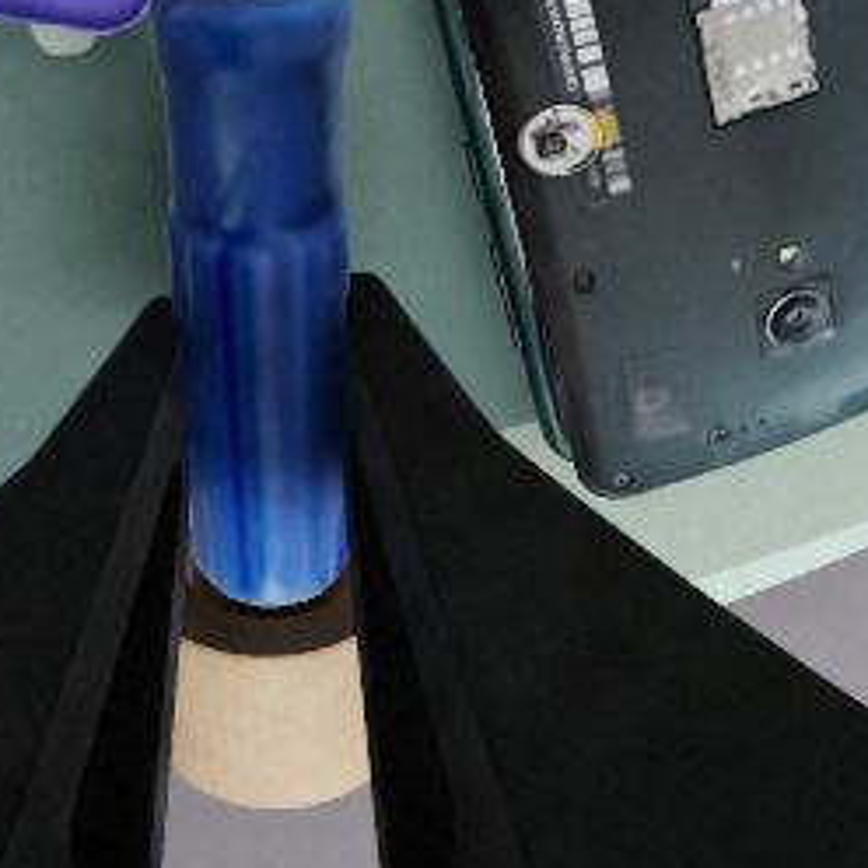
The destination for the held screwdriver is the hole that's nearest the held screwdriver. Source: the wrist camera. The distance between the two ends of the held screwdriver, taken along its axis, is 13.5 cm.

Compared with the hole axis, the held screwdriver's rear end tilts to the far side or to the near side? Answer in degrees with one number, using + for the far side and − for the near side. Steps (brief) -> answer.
Leading end at (272, 564)
50 mm back along its center line: (255, 181)
If it were straight, that would be at (254, 160)
The difference has a component of 19.8 px to the near side
At about 5.02 px/mm, that's 19.8 / 5.02 = 3.9 mm
Its rear end leans asin(3.9 / 50) = 4° that way, so its leading end points to the far side
Answer: -4
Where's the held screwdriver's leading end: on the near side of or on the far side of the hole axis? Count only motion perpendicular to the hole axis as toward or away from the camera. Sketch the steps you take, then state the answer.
Leading end at (272, 564), hole at (270, 558)
Gap along the axis ≈ 11.5 mm
Pushed straight in, it lands at (275, 630)
Its miss has a component of 72.3 px to the near side
Scale that way ≈ 5.84 px/mm
Offset = 72.3 / 5.84 = 12.4 mm
Answer: Near side
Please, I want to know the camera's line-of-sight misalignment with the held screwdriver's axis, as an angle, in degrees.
40°
